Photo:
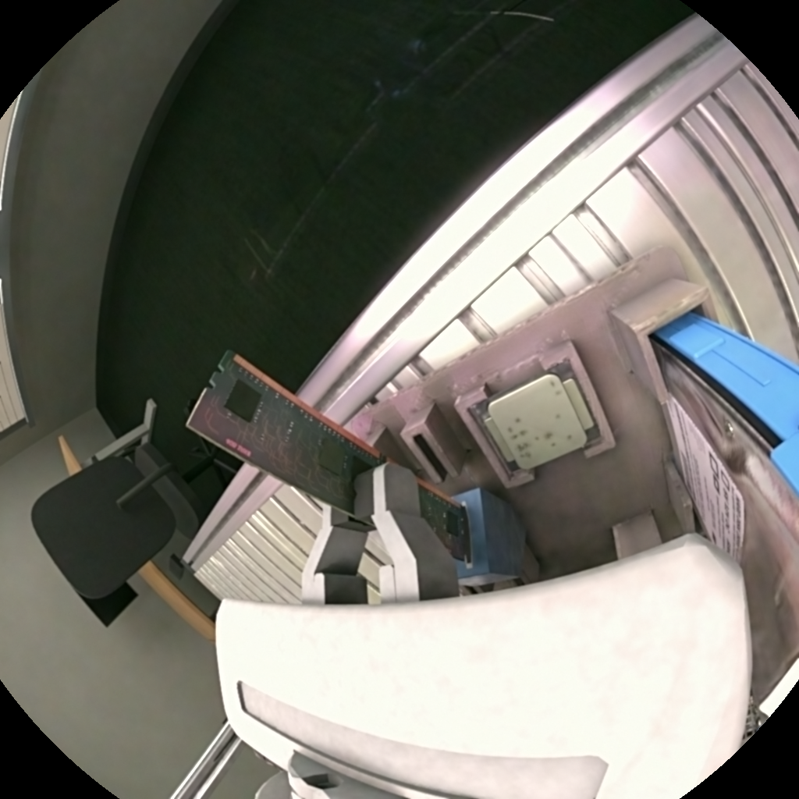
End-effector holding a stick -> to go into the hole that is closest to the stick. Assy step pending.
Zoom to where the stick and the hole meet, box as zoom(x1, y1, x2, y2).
zoom(260, 420, 510, 670)
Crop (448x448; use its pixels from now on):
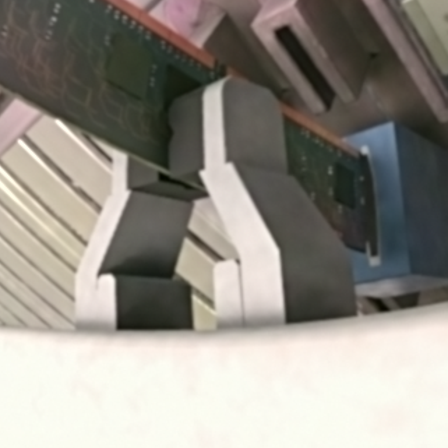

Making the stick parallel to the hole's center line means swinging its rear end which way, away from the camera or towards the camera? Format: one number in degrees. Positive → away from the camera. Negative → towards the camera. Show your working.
If it were straight, the stick would be seen about 33° from end-on
It's seen about 36° from end-on
Its rear end leans 36 - 33 = 3° away from the camera, so its leading end points towards the camera
Final answer: -3

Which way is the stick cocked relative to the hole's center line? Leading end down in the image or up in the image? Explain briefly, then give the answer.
Leading end at x=363, y=202
50 mm back along its center line: x=247, y=142
If it were straight, that would be at x=247, y=160
The difference has a component of 17.2 px up in the image
At about 4.43 px/mm, that's 17.2 / 4.43 = 3.9 mm
Its rear end leans asin(3.9 / 50) = 4° that way, so its leading end points down in the image
Final answer: down
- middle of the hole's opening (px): x=369, y=204
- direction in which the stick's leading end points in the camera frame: [0.65, 0.54, 0.54]
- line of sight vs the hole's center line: 32 deg
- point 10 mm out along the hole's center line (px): x=351, y=198
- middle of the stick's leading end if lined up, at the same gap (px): x=363, y=202
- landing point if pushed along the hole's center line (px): x=369, y=204
